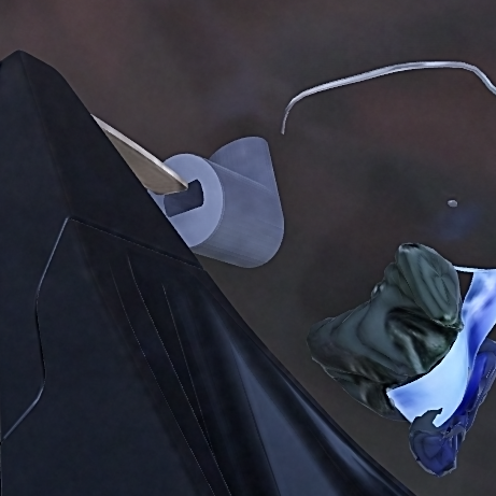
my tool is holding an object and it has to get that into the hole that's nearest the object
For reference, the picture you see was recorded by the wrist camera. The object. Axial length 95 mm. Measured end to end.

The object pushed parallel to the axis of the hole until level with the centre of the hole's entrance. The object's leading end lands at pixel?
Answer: (210, 203)
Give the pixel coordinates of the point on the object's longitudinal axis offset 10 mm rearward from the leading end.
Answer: (146, 170)
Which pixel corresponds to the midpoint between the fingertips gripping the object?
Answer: (2, 76)
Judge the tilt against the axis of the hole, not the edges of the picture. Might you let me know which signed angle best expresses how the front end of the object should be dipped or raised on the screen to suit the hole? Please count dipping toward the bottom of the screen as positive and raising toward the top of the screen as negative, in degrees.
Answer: -6.8°
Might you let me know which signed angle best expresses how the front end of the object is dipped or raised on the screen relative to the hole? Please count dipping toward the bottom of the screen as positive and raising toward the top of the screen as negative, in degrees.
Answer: +6.8°
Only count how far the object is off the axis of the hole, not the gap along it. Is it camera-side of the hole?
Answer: Yes.
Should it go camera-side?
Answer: No.
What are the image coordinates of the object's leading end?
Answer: (177, 190)
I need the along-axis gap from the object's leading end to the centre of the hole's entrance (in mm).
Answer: 12.5
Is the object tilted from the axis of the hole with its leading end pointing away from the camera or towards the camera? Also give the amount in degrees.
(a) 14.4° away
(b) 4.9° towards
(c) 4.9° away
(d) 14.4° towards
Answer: b
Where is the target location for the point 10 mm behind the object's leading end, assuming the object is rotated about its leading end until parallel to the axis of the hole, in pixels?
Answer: (147, 179)
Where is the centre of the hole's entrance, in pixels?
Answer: (183, 199)
